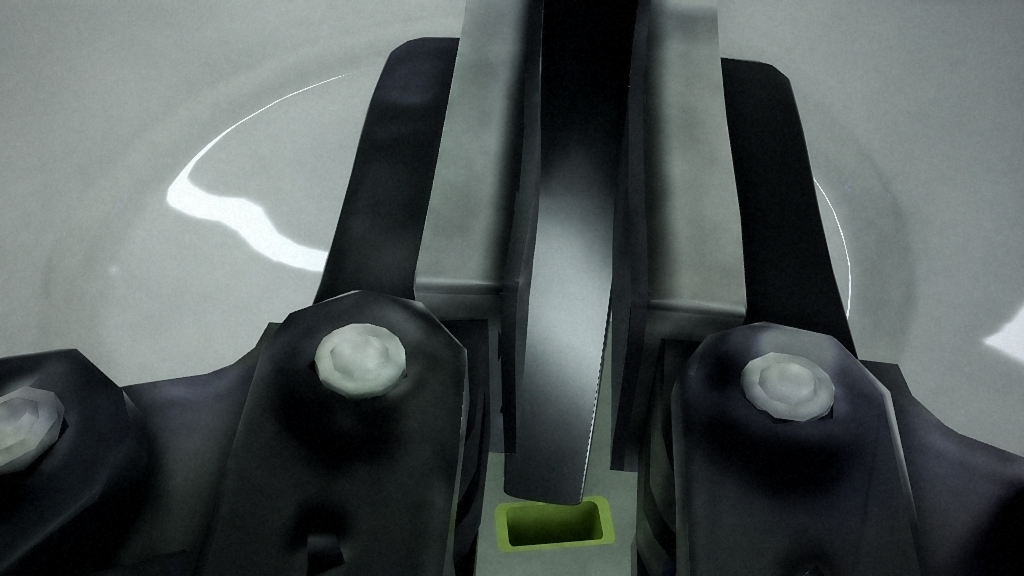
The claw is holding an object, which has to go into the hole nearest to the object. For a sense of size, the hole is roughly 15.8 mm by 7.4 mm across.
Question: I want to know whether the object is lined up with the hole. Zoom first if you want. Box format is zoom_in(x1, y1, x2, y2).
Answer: zoom_in(300, 126, 750, 576)
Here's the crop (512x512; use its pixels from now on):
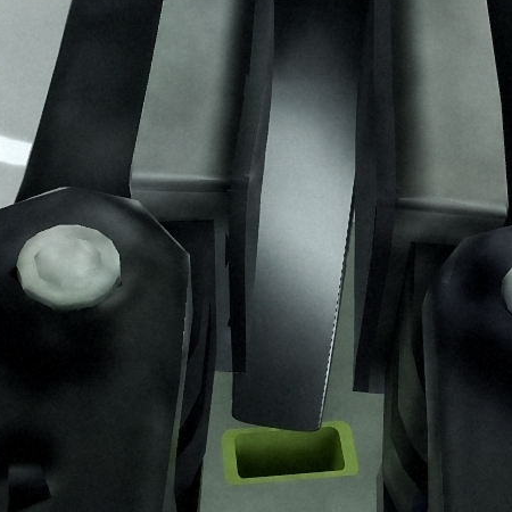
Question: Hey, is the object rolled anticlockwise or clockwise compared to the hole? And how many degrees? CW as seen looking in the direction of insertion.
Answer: Clockwise, 14.3 degrees
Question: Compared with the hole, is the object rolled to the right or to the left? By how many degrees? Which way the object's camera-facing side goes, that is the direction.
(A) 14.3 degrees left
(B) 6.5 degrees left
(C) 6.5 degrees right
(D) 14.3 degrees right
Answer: A
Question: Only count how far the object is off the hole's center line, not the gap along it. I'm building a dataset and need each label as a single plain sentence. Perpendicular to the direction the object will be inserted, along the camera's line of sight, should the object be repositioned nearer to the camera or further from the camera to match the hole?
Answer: It should be repositioned further from the camera.
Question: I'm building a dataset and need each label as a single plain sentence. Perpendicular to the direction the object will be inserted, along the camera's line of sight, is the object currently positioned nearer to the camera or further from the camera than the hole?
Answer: It is positioned nearer to the camera.
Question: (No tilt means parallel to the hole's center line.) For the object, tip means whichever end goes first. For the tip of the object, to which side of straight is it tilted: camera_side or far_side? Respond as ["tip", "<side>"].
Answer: ["tip", "camera_side"]
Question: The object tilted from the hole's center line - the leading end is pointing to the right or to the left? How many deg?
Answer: Left, 0.9 degrees
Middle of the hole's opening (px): [289, 451]
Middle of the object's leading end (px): [276, 418]
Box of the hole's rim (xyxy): [233, 426, 346, 478]
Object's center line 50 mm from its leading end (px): [307, 90]
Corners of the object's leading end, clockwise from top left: [234, 401], [322, 414], [320, 435], [230, 421]
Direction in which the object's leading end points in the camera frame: [-0.03, 0.76, 0.65]
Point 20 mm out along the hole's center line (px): [295, 373]
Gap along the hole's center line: 23.7 mm
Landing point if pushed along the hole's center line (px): [270, 510]
